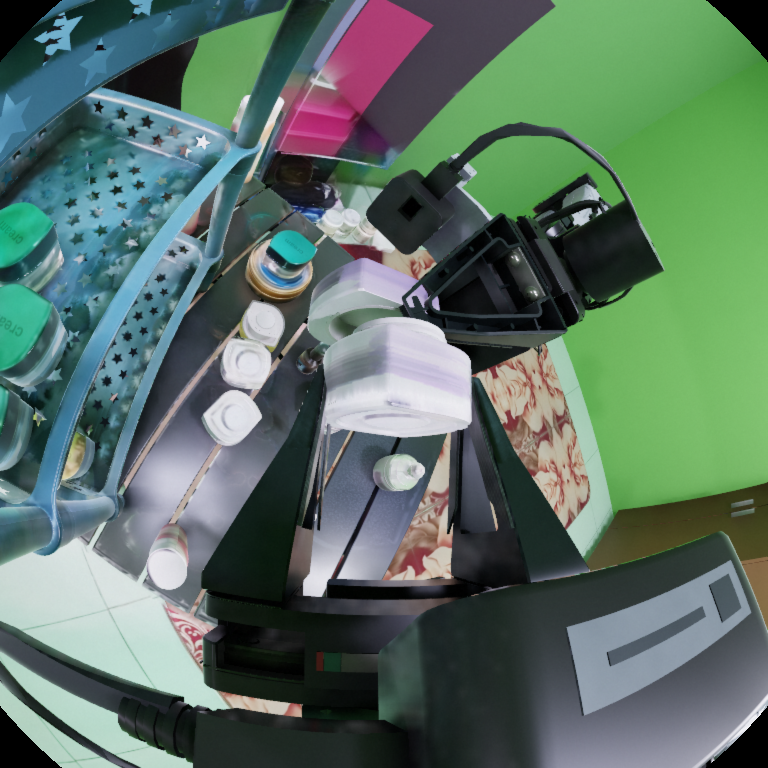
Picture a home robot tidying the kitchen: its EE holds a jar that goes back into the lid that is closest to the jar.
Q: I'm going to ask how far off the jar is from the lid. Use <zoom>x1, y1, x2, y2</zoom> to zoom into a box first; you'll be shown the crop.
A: <zoom>270, 200, 510, 440</zoom>
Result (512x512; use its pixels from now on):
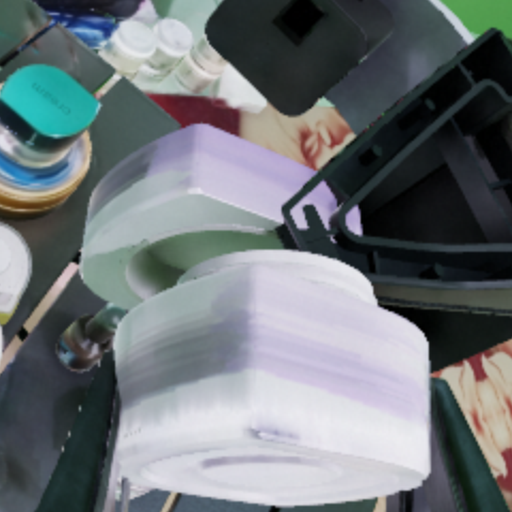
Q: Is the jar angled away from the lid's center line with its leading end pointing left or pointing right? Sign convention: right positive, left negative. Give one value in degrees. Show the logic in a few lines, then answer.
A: Leading end at [274, 296]
30 mm back along its center line: [270, 460]
If it were straight, that would be at [274, 460]
The difference has a component of 3.4 px left
At about 5.98 px/mm, that's 3.4 / 5.98 = 0.6 mm
Its rear end leans asin(0.6 / 30) = 1° that way, so its leading end points right
Answer: 1
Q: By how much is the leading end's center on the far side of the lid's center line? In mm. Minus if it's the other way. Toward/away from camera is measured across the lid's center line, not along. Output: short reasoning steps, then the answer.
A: Leading end at [274, 296], lid at [223, 280]
Gap along the axis ≈ 7.2 mm
Pushed straight in, it lands at [274, 261]
Its miss has a component of 20.2 px toward the camera
Scale that way ≈ 2.44 px/mm
Offset = 20.2 / 2.44 = 8.3 mm
Answer: -8.3
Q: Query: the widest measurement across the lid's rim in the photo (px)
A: 196
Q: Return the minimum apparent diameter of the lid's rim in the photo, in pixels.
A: 89
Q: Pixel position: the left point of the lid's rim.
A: [125, 280]
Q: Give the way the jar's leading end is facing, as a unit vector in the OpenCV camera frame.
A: [0.03, -0.95, 0.30]
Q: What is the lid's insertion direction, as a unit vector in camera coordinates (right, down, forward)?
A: [0.01, -0.95, 0.31]
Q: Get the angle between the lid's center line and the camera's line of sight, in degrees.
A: 63
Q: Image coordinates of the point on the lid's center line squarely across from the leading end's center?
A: [222, 314]
